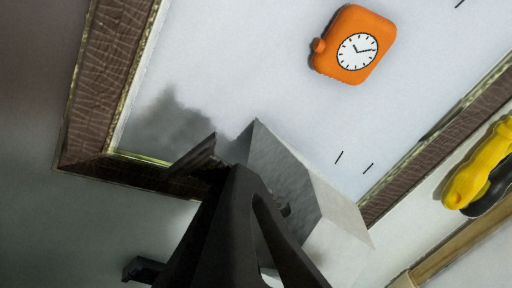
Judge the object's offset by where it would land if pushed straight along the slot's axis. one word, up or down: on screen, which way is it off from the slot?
up
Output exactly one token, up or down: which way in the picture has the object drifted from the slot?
up
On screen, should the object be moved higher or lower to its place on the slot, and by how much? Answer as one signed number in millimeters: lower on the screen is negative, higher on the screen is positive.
-4.3 mm
